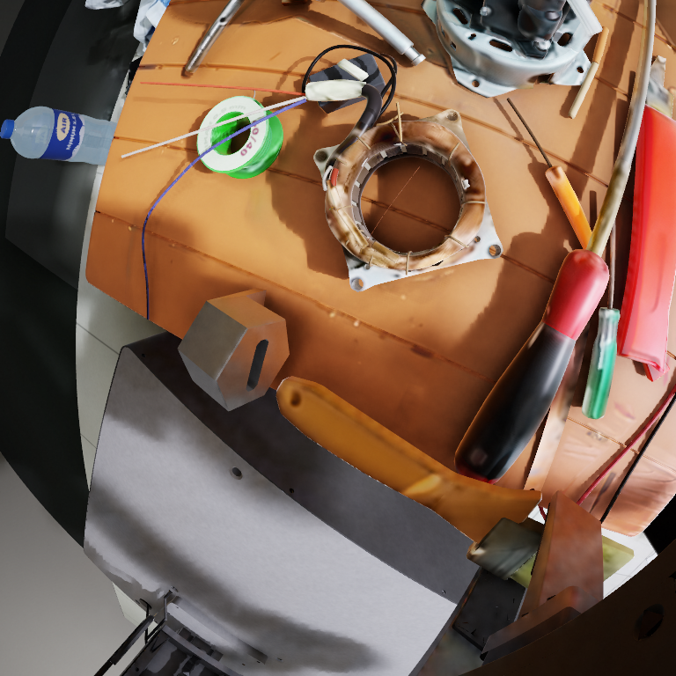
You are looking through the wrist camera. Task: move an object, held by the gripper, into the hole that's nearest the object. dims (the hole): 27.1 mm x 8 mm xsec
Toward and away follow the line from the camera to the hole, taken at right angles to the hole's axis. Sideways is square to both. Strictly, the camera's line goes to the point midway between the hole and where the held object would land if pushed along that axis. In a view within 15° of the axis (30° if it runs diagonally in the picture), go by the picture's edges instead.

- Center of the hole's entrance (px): x=256, y=366
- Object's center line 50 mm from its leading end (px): x=368, y=447
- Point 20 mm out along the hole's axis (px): x=290, y=389
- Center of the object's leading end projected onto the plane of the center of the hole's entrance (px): x=265, y=377
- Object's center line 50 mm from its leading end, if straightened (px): x=369, y=447
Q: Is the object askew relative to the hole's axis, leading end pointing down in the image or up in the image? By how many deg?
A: Up, 0.5 degrees
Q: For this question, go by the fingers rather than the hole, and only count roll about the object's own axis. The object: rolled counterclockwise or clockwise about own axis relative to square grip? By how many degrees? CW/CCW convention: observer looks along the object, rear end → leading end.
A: Counterclockwise, 0.7 degrees
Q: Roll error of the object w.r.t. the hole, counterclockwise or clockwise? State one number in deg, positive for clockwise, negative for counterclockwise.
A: -1.3
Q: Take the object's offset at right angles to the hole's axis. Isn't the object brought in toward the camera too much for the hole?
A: No
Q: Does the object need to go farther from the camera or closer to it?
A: Closer to the camera, by 13 mm.
